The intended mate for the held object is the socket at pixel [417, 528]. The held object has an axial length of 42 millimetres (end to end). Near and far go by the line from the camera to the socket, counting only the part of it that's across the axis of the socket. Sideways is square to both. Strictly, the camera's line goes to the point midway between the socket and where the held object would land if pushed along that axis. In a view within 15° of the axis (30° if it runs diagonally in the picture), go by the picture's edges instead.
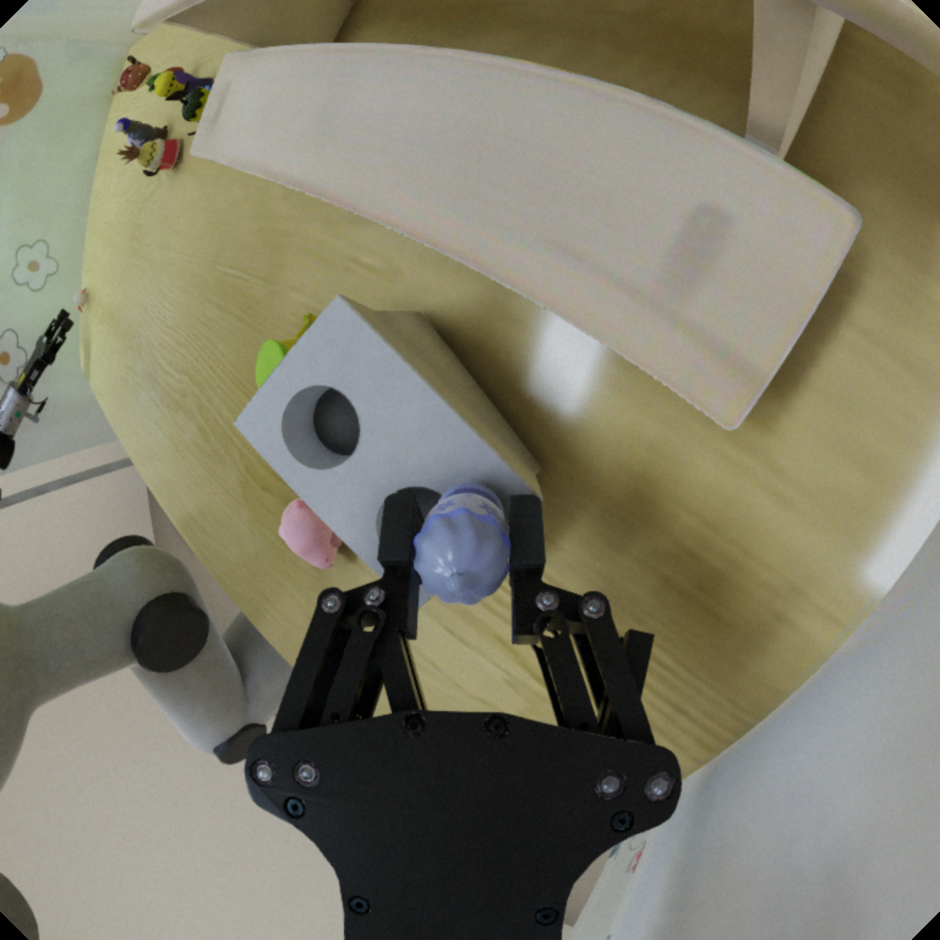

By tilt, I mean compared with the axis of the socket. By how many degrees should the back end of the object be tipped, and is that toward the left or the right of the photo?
2°, toward the left.
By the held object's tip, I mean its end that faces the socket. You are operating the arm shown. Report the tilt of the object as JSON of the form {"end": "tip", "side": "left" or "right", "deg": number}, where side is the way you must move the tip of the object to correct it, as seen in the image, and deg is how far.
{"end": "tip", "side": "right", "deg": 2}
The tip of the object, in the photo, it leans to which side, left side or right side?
left
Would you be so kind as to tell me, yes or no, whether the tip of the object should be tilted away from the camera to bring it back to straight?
Yes
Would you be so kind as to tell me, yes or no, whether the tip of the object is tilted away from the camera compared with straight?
No
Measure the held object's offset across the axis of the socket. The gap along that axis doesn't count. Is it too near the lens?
Yes
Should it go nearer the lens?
No
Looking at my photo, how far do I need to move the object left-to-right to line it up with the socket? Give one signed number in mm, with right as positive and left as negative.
-12.8 mm
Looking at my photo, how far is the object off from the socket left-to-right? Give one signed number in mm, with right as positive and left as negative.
+12.8 mm
